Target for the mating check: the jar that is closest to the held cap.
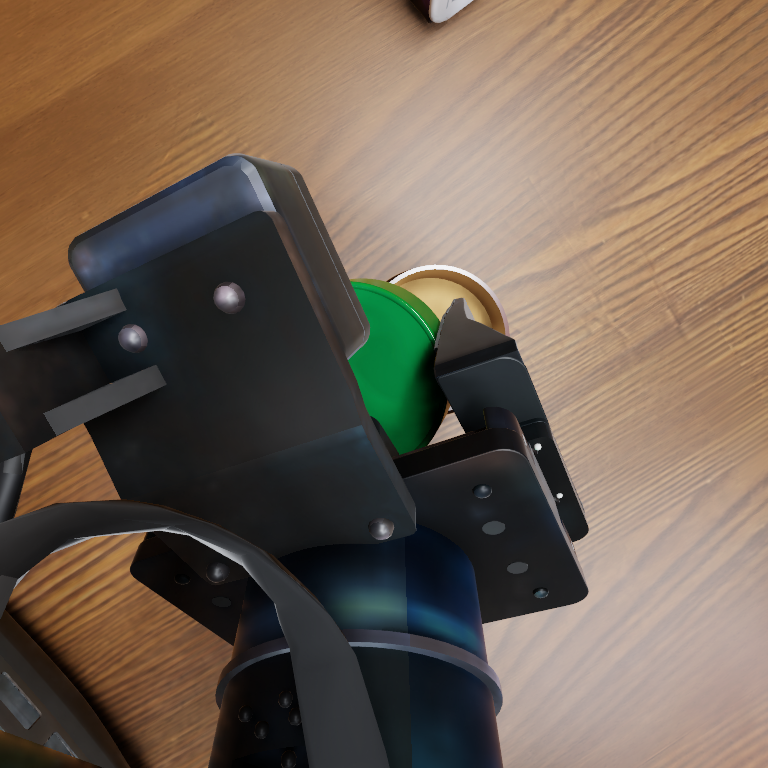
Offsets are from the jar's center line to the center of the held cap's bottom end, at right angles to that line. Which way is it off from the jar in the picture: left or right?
Left

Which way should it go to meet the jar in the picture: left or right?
Right

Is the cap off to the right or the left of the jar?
It's off to the left.

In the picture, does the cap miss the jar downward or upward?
It misses downward in the picture.

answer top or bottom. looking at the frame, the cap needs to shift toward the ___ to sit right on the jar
top

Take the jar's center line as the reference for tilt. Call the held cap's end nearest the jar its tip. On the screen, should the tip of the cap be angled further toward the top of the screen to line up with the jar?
No

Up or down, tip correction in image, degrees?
Down 11°

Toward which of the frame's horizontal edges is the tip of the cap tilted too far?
Toward the top edge

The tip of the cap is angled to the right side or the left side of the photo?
It is angled to the right side.
